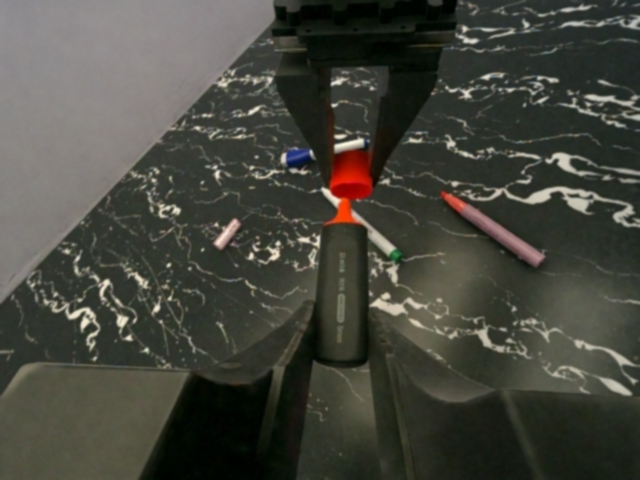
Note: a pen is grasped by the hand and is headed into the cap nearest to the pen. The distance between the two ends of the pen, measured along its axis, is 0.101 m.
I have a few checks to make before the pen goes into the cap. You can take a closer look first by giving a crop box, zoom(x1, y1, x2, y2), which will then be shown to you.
zoom(280, 160, 380, 260)
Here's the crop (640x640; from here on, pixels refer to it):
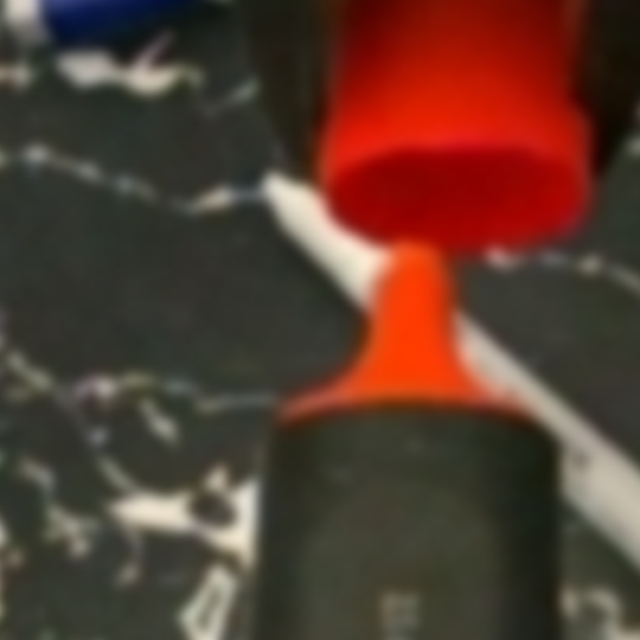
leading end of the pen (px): x=416, y=242
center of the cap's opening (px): x=453, y=201
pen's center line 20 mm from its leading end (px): x=411, y=395
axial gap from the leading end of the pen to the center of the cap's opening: 6 mm
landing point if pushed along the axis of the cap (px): x=417, y=200
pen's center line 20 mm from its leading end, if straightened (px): x=409, y=403

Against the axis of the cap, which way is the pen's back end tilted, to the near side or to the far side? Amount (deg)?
near side, 3 degrees

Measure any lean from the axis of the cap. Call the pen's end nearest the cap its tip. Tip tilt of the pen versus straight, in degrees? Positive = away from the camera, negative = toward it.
+3°
